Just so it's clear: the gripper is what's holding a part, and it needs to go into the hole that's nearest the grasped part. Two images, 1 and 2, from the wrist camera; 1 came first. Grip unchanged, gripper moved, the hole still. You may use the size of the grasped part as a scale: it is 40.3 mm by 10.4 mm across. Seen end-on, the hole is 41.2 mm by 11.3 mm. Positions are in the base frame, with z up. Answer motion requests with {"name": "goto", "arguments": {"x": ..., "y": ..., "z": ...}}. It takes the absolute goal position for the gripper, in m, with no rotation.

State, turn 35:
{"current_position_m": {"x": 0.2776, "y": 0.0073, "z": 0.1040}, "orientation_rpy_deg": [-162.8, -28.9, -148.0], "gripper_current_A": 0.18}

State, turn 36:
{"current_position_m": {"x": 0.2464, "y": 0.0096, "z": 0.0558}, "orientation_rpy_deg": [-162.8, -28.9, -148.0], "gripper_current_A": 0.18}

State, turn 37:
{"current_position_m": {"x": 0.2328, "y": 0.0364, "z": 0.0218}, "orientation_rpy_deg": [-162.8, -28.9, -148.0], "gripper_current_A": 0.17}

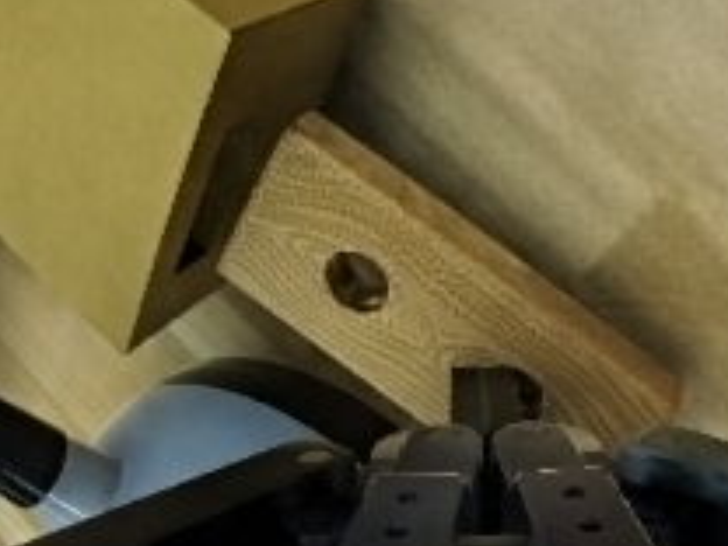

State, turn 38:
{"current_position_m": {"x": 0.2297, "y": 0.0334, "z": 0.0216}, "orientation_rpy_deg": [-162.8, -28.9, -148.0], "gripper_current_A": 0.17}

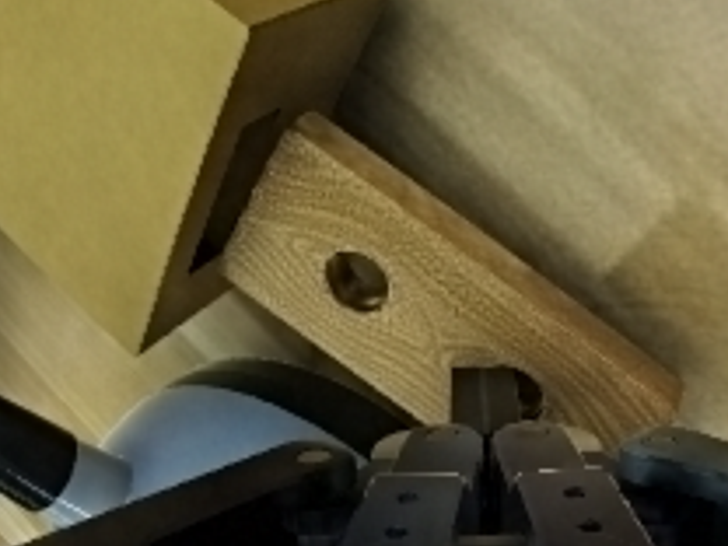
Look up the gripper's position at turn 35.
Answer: {"x": 0.2776, "y": 0.0073, "z": 0.1040}

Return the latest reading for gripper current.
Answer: 0.17 A
